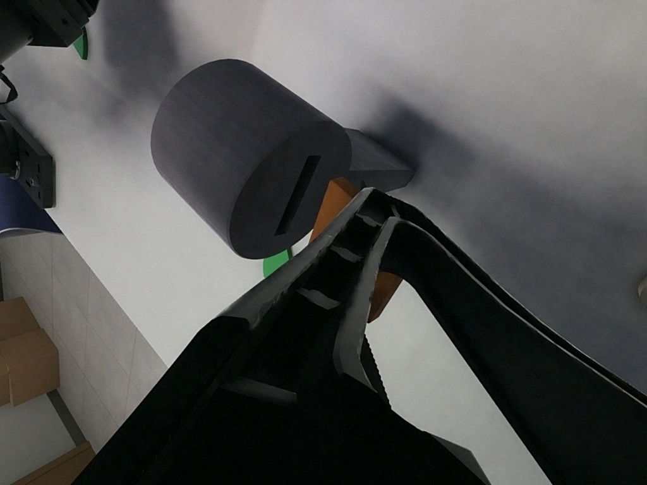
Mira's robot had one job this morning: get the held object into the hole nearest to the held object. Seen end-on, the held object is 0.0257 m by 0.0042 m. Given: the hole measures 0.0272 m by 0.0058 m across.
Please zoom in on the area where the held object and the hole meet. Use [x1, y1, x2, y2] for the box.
[220, 70, 460, 310]
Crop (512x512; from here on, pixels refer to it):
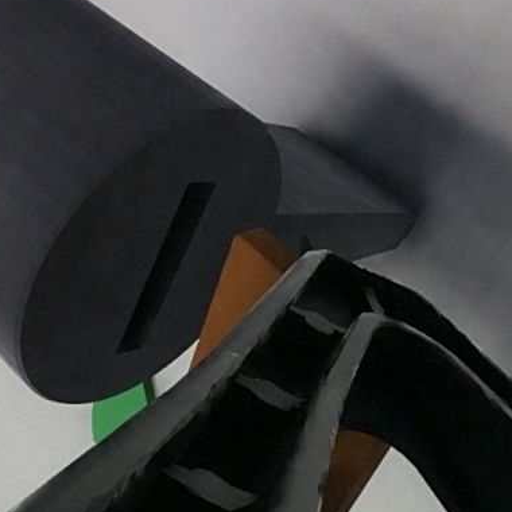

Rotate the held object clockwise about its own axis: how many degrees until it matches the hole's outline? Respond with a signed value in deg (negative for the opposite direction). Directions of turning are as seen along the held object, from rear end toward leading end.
11.6

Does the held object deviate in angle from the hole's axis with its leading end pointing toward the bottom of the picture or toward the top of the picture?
up

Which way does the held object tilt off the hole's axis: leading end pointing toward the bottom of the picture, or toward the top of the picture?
up

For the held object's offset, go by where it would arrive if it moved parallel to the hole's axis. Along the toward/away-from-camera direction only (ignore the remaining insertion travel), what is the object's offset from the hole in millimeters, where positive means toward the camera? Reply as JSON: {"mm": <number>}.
{"mm": 6.7}

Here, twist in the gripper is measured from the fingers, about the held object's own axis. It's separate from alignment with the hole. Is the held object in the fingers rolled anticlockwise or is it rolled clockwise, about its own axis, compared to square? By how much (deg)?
anticlockwise, 11.2 degrees

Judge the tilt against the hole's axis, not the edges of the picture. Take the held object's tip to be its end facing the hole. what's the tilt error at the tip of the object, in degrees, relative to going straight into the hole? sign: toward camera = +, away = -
-3.7°

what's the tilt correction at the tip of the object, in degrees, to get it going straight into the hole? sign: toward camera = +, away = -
+3.7°

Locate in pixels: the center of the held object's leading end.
(216, 317)

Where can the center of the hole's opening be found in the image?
(163, 272)

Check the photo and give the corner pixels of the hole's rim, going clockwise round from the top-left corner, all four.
(188, 182), (217, 181), (142, 347), (114, 355)

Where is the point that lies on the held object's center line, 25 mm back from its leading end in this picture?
(367, 463)

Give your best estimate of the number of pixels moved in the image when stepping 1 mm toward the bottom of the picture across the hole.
7.5

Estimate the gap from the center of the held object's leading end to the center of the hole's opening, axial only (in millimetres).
13.2 mm

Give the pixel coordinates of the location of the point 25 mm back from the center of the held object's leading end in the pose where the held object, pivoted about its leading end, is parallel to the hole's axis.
(378, 455)
